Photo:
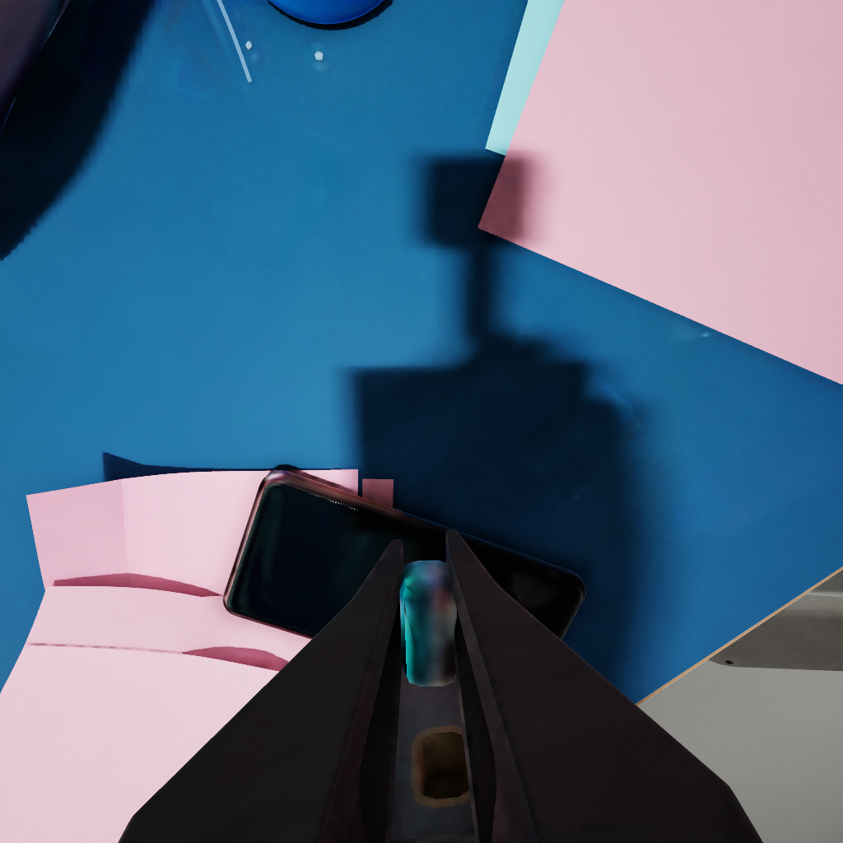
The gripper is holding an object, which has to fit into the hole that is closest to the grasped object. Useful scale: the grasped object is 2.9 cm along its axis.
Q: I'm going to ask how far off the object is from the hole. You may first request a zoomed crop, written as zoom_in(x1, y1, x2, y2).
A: zoom_in(280, 483, 640, 843)
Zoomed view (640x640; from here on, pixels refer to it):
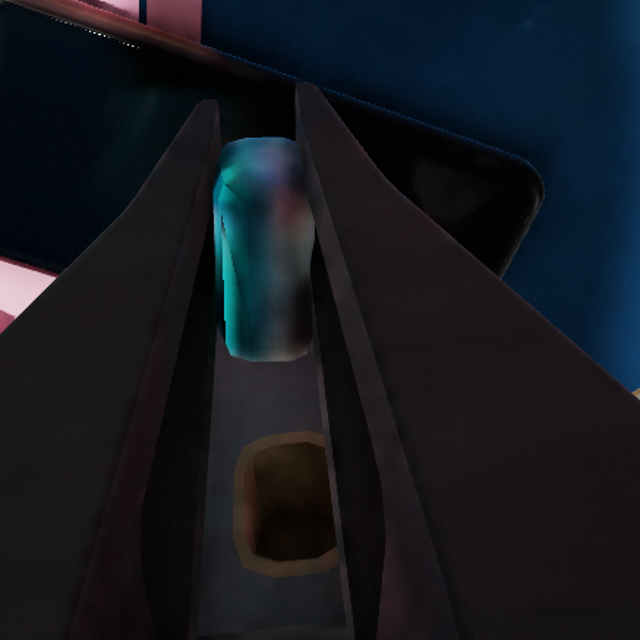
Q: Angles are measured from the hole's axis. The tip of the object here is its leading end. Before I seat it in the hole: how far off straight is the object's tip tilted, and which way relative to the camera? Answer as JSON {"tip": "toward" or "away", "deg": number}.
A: {"tip": "toward", "deg": 7}
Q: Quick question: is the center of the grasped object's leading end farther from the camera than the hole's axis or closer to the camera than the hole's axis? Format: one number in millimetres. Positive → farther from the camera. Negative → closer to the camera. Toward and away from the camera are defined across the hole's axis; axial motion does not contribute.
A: -0.1
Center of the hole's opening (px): [291, 497]
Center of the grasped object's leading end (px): [267, 333]
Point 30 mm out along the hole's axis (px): [268, 344]
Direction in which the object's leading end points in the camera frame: [0.03, 1.00, 0.08]
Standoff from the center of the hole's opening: 32.0 mm
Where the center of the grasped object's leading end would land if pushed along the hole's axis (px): [292, 498]
